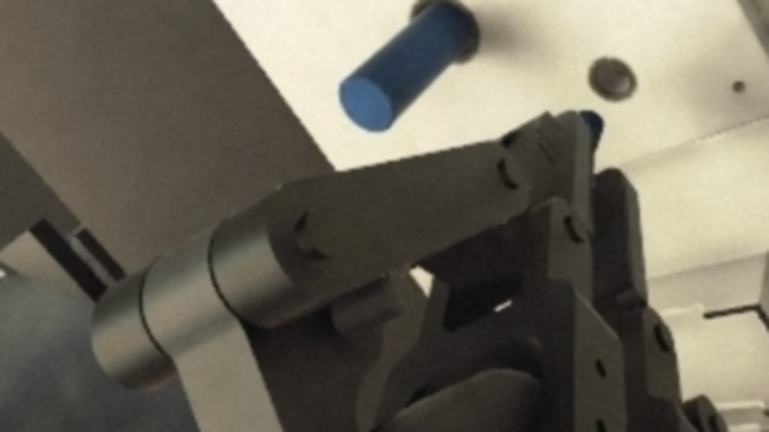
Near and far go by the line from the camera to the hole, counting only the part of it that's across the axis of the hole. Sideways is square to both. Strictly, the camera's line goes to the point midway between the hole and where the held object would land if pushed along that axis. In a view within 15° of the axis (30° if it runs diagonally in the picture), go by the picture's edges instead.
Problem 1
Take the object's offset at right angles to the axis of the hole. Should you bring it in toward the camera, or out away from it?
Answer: In toward the camera
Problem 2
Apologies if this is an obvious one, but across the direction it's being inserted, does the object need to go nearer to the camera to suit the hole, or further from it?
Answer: nearer
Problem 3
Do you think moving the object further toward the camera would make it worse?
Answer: No
